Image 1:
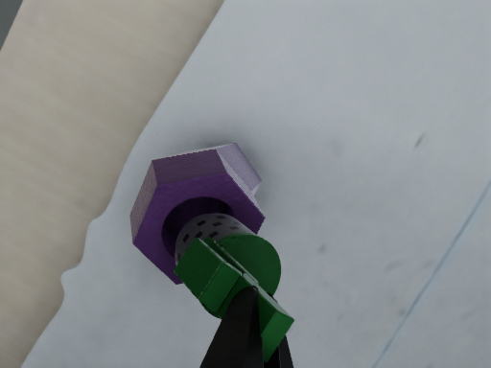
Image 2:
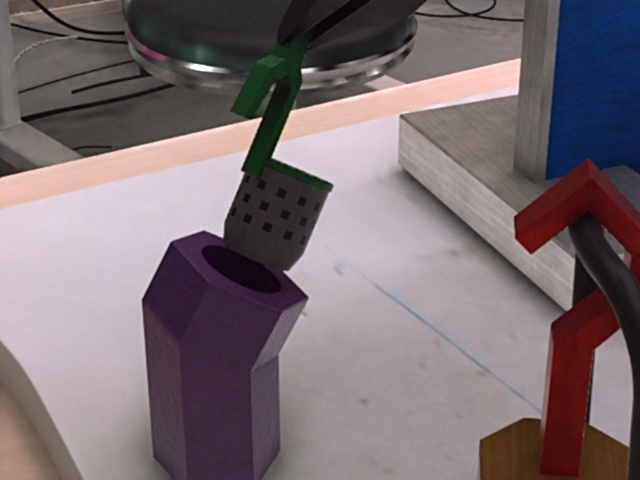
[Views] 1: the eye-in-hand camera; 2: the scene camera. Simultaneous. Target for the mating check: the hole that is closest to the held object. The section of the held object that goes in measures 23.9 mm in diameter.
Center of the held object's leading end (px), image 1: (206, 244)
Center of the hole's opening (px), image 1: (200, 231)
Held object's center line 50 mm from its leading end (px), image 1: (278, 316)
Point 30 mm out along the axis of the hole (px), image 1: (218, 286)
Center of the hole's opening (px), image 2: (241, 268)
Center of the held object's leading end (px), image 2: (255, 257)
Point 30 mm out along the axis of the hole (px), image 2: (289, 177)
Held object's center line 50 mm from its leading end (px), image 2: (324, 92)
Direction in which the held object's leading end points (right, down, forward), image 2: [-0.38, 0.92, 0.06]
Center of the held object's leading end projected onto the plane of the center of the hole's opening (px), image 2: (248, 272)
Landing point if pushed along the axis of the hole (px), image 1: (203, 236)

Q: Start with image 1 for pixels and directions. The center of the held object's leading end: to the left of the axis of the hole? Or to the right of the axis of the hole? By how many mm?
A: 0 mm

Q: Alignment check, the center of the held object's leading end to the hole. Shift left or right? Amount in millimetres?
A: 0 mm

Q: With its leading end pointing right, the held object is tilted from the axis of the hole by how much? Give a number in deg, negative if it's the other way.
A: -13

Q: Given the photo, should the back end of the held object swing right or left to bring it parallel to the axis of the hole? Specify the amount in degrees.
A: Left, 13°

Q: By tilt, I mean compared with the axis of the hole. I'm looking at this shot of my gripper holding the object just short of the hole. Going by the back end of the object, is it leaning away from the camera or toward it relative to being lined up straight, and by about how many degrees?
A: Toward the camera, 7°

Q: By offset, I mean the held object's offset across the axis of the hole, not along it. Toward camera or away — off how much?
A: 2 mm away from the camera.

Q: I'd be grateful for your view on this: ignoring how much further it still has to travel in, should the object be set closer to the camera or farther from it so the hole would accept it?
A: closer
